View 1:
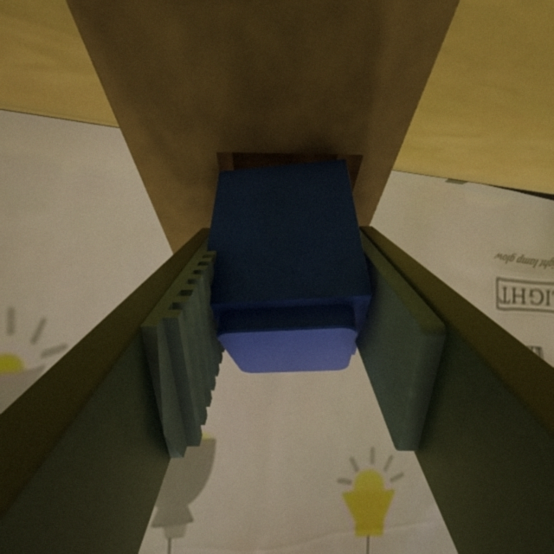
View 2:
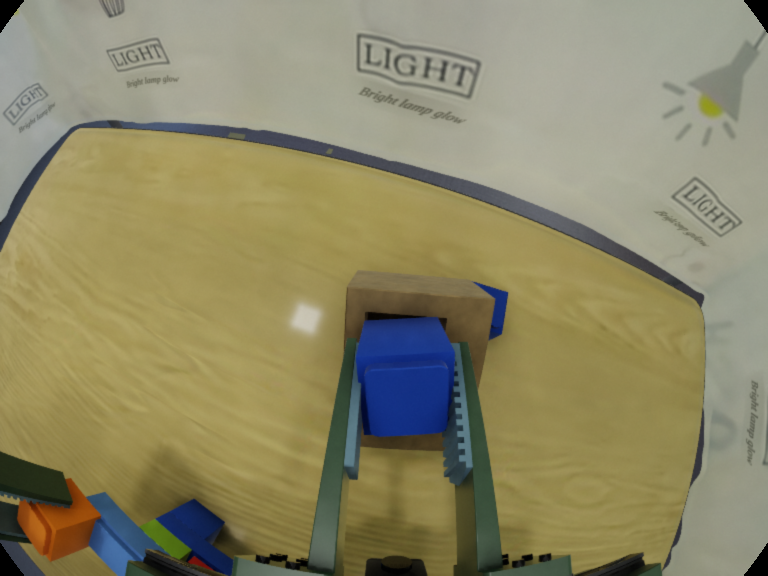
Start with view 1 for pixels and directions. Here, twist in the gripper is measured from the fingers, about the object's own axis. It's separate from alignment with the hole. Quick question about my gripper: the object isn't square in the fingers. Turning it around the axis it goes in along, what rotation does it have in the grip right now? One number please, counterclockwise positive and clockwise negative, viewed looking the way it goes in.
6°
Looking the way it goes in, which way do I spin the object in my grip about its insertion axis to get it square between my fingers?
Clockwise
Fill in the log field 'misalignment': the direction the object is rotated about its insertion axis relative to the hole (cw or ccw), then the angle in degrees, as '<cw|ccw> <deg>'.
ccw 8
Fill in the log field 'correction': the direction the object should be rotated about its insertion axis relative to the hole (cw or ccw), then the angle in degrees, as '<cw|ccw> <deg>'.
cw 8
